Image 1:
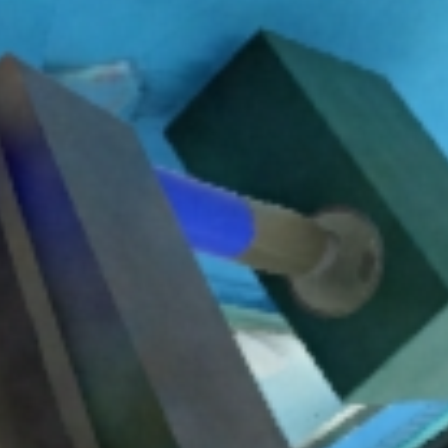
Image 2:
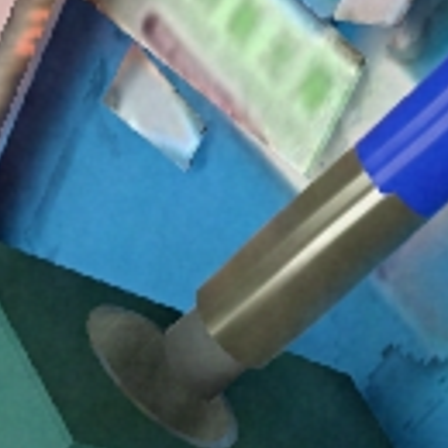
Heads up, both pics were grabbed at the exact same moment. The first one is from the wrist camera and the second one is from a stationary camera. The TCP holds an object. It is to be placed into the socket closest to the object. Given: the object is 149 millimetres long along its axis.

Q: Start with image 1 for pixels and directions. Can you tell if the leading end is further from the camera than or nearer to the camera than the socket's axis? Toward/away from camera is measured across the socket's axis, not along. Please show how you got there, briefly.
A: Image 1: leading end at (315, 252), socket at (332, 261)
Image 2: leading end at (190, 365), socket at (165, 377)
Let g be the gap along the axis, d the offset away from image 1's camera, and s the offset downward in image 1
s ≈ -0.9 mm
In image 1 it looks 2.6 mm out along the axis: 0.51 g + 0.86 d = 2.6
In image 2 it looks 2.5 mm out along the axis: 0.91 g + 0.42 d - 0.02 s = 2.5
Solving: g = 1.8 mm, d = 1.9 mm
So: further
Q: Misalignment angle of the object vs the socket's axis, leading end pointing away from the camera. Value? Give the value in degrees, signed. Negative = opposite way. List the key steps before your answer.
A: If it were straight, the object would be seen about 31° from end-on
It's seen about 27° from end-on
Its rear end leans 31 - 27 = 4° nearer to the camera, so its leading end points further from the camera
So: 4
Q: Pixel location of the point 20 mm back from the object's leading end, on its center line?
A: (252, 233)
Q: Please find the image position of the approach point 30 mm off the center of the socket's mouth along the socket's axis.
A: (215, 244)
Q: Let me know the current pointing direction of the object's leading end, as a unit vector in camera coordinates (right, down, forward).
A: [0.36, 0.23, 0.90]
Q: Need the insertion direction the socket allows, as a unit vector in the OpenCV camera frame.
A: [0.45, 0.18, 0.88]
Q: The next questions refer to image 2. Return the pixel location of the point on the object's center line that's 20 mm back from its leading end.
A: (336, 233)
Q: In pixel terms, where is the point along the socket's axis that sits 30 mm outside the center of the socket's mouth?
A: (381, 146)
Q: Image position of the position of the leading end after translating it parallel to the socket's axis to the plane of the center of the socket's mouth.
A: (178, 377)
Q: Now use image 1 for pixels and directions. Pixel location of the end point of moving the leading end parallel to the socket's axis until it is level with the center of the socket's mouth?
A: (322, 253)
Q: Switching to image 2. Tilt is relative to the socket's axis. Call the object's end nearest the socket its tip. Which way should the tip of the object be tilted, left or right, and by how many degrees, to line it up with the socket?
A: Right, 4 degrees
